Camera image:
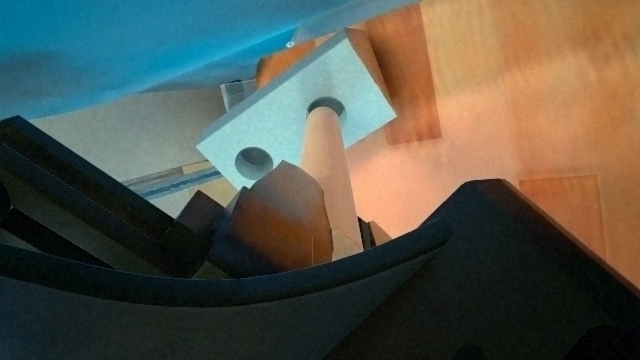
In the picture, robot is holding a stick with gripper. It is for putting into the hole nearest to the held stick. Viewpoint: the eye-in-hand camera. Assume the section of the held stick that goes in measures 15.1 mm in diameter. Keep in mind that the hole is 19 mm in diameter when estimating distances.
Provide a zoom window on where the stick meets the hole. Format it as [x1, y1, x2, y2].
[260, 60, 410, 210]
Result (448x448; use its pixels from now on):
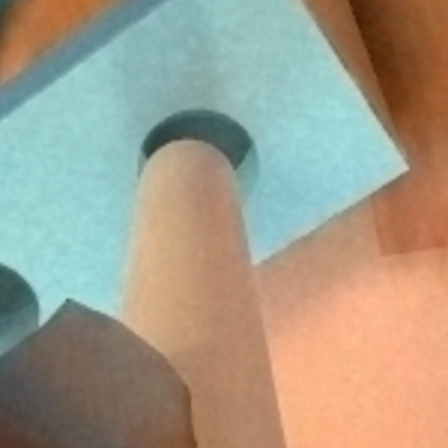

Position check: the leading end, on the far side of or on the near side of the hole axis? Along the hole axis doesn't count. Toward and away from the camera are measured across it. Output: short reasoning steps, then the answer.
Leading end at (188, 187), hole at (198, 168)
Gap along the axis ≈ 3.1 mm
Pushed straight in, it lands at (187, 179)
Its miss has a component of 10.8 px to the far side
Scale that way ≈ 6.02 px/mm
Offset = 10.8 / 6.02 = 1.8 mm
So: far side

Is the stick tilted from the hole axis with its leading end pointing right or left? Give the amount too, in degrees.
0°

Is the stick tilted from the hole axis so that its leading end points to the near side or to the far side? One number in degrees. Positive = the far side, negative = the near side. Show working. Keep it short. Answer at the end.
If it were straight, the stick would be seen about 23° from end-on
It's seen about 14° from end-on
Its rear end leans 23 - 14 = 9° to the near side, so its leading end points to the far side
So: +9

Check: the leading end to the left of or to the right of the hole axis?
left

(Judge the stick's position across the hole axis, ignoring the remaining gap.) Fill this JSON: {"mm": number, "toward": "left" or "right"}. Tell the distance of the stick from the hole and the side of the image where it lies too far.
{"mm": 1.7, "toward": "left"}

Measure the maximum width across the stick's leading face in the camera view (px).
98 px

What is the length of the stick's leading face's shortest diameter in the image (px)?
95 px

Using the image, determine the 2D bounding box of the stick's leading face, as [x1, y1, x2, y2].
[139, 138, 237, 234]

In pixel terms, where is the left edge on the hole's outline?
(136, 171)

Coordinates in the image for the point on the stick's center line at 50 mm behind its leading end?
(192, 290)

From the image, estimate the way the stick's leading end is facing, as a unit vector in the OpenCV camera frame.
[0.00, -0.37, 0.93]

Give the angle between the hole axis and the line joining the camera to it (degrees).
22°
